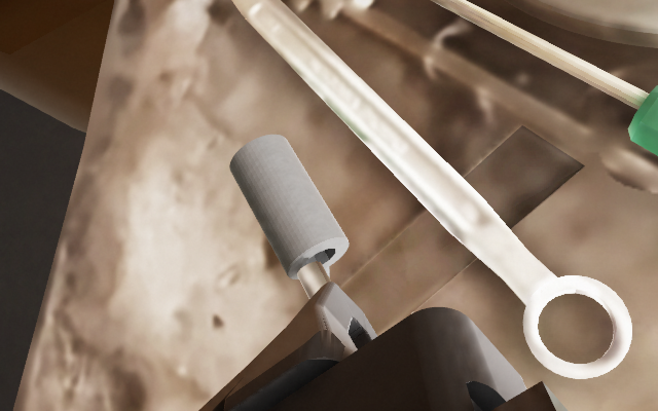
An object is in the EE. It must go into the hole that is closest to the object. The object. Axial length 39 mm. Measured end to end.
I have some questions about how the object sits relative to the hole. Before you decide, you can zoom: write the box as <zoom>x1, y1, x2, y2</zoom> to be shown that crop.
<zoom>240, 200, 360, 320</zoom>
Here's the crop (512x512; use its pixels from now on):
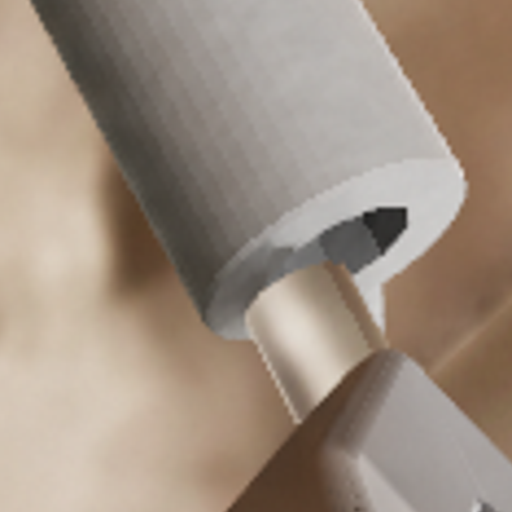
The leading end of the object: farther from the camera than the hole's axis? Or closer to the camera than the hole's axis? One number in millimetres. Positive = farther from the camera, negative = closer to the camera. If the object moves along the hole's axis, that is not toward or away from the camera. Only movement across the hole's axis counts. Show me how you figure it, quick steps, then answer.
Leading end at [296, 296], hole at [338, 255]
Gap along the axis ≈ 2.8 mm
Pushed straight in, it lands at [277, 262]
Its miss has a component of 24.3 px closer to the camera
Scale that way ≈ 4.99 px/mm
Offset = 24.3 / 4.99 = 4.9 mm
Answer: -4.9
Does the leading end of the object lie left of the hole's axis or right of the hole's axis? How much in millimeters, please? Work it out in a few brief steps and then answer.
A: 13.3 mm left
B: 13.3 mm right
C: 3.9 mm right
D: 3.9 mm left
Leading end at [296, 296], hole at [338, 255]
Gap along the axis ≈ 2.8 mm
Pushed straight in, it lands at [277, 262]
Its miss has a component of 56.4 px left
Scale that way ≈ 14.51 px/mm
Offset = 56.4 / 14.51 = 3.9 mm
Answer: D
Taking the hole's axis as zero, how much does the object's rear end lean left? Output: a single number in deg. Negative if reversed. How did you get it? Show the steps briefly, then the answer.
Leading end at [296, 296]
10 mm back along its center line: [362, 420]
If it were straight, that would be at [366, 421]
The difference has a component of 2.7 px left
At about 15.19 px/mm, that's 2.7 / 15.19 = 0.2 mm
Its rear end leans asin(0.2 / 10) = 1° that way, so its leading end points right
Answer: 1
